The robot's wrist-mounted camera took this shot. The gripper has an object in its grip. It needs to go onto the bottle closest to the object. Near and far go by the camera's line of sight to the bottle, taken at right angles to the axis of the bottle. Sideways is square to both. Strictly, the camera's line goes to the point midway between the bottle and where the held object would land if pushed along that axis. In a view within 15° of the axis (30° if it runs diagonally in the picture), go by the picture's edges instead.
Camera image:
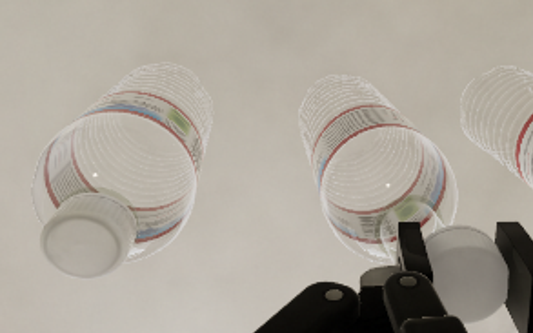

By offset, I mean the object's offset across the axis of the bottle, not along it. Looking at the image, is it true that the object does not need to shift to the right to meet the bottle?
Yes
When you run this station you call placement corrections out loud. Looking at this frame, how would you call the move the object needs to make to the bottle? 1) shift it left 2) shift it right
1
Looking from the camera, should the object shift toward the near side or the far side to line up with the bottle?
Far side
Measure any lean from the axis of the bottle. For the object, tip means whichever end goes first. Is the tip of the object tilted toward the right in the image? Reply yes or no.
yes
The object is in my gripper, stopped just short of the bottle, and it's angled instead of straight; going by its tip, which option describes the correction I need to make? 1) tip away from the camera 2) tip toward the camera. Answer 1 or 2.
2
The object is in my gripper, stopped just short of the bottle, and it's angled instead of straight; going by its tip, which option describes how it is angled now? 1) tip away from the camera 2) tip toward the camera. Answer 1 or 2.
1
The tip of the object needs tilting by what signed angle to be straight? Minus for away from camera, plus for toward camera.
+10°
